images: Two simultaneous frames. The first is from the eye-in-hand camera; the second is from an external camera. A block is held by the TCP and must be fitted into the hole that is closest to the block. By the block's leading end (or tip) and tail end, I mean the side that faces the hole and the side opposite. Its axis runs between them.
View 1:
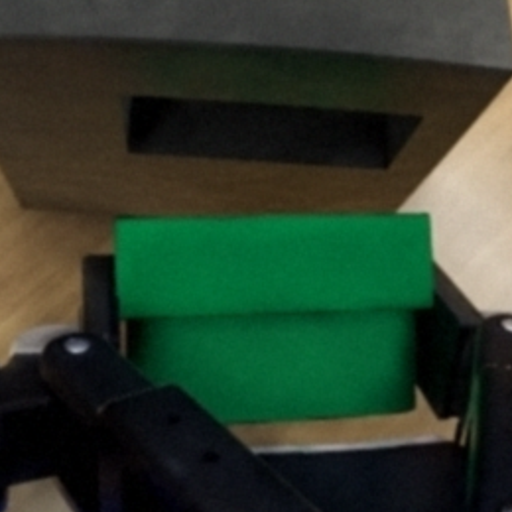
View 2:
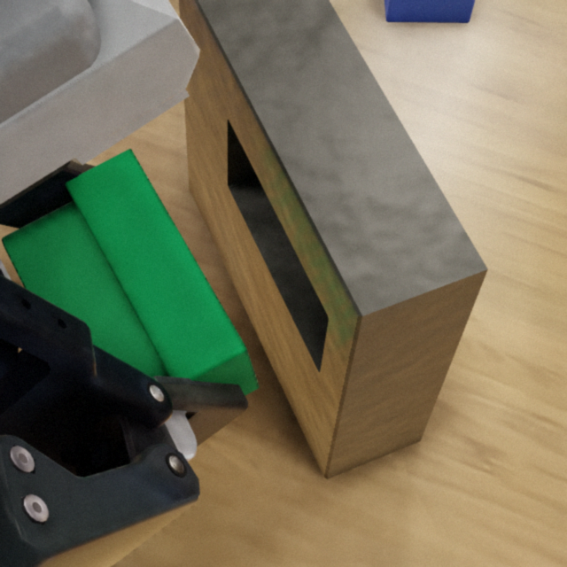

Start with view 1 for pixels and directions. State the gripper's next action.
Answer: Tilt the block's tail end 4° left and 10° toward the camera, pivoting on its leading end. Roll it 3° counterclockwise, as seen from its tail end. Shift the block 2.0 mm away from the camera. Then push it straight in.
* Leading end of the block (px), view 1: [265, 226]
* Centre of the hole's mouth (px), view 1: [267, 135]
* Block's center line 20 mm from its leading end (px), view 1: [268, 321]
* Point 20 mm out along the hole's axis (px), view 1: [265, 221]
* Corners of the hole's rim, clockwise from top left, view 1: [120, 94], [425, 116], [386, 170], [127, 153]
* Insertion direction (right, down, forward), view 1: [0.08, -0.95, 0.29]
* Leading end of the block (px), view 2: [195, 268]
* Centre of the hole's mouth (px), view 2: [273, 245]
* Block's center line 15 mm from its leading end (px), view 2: [143, 296]
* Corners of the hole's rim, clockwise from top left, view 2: [227, 117], [328, 318], [319, 374], [227, 185]
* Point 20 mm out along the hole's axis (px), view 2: [202, 271]
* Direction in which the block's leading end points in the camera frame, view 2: [0.87, -0.48, 0.12]
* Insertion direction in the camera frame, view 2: [0.92, -0.33, 0.23]
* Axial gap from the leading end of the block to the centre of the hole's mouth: 21.7 mm
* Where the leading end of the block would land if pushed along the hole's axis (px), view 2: [273, 241]
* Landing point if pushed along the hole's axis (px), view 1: [267, 131]

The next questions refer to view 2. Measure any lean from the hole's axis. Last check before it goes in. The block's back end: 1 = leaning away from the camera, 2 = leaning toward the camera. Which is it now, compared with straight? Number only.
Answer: 1

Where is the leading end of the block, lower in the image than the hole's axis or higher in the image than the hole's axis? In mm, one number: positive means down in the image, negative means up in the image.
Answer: -1.1

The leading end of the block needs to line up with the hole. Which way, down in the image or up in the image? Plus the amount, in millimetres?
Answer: Down, 1.1 mm
